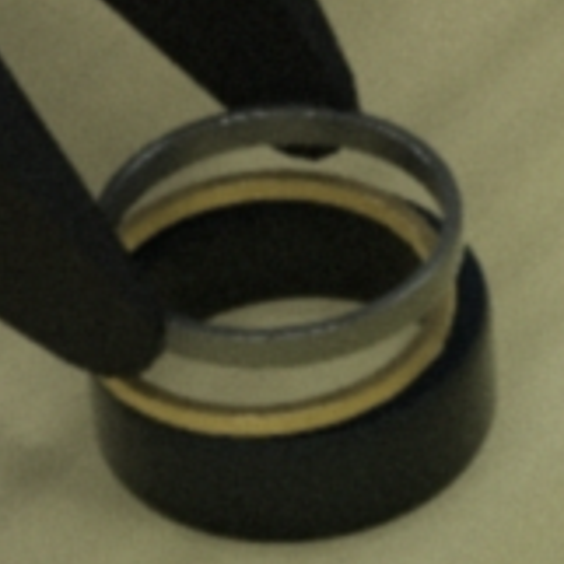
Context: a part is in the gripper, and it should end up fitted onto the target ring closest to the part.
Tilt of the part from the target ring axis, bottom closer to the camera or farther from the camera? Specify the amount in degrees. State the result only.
1 deg closer

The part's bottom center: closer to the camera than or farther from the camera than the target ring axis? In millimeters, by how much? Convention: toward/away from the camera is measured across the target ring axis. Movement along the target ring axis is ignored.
0.3 mm closer
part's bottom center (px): (278, 251)
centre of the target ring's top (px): (264, 288)
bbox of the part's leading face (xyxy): [91, 135, 465, 371]
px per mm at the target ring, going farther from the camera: 11.4

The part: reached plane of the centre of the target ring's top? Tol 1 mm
no
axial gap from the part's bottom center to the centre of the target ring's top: 2.8 mm
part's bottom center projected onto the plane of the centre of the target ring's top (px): (282, 289)
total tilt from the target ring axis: 1 deg
